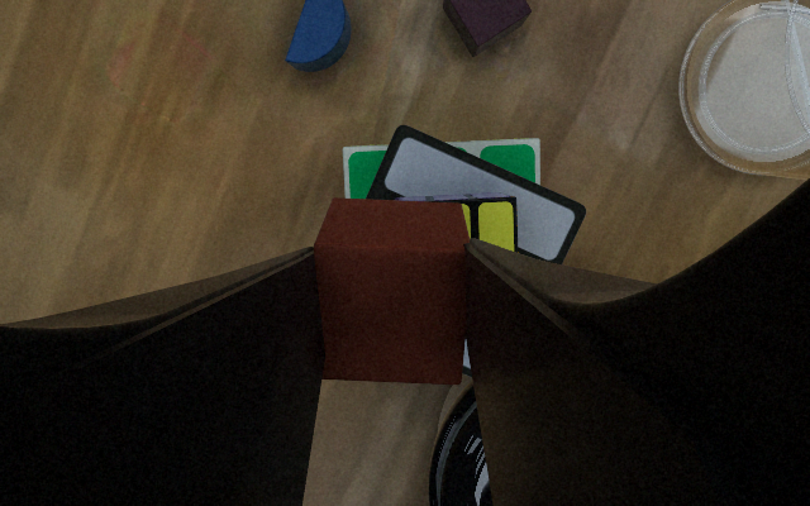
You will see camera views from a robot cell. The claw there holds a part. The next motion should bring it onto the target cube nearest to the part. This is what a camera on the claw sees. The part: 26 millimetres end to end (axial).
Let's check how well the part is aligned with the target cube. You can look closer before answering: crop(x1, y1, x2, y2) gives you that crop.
crop(190, 0, 680, 490)
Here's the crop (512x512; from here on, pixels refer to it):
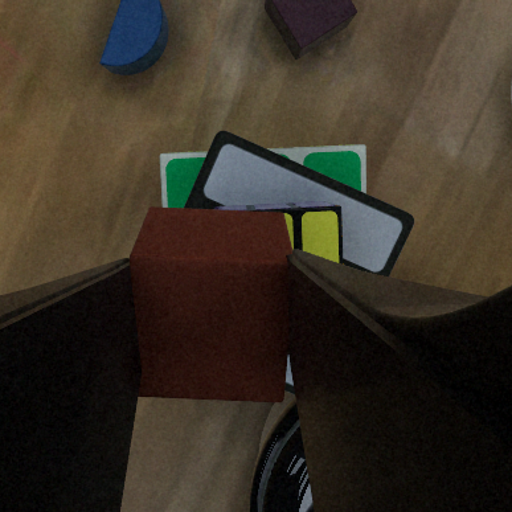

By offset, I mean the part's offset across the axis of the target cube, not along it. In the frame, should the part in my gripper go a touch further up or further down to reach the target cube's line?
down

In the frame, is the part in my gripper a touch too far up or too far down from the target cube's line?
up

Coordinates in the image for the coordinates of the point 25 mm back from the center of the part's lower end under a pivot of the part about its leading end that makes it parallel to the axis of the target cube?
(208, 293)

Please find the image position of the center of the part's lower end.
(214, 271)

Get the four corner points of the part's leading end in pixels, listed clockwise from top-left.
(148, 205), (284, 211), (275, 332), (148, 327)

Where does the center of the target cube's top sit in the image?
(277, 276)

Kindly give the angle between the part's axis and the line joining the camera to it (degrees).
23°

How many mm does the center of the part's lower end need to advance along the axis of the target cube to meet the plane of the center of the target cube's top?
Can't tell exactly when looking along the axis: about 4 to 20 mm. A side view would settle it.

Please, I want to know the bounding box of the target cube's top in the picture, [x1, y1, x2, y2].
[206, 205, 346, 344]

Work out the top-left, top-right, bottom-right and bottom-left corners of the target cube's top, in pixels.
(206, 212), (342, 205), (346, 338), (213, 344)

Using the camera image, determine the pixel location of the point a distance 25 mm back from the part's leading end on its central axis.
(210, 331)

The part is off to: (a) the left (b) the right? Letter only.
a

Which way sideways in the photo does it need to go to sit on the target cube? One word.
right

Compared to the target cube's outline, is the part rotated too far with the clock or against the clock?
with

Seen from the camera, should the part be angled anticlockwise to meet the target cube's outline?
Yes

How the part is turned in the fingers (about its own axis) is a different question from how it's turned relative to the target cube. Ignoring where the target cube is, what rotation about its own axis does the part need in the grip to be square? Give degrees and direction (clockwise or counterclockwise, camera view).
6° counterclockwise

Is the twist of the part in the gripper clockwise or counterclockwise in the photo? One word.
clockwise

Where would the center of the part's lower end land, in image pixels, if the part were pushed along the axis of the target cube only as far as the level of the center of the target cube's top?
(216, 263)

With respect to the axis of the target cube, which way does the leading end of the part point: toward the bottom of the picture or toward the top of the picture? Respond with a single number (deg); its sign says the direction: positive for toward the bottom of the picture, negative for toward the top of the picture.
-14

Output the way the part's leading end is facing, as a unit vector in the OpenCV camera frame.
[0.01, -0.37, 0.93]

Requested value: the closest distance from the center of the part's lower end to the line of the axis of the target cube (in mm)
13.2 mm
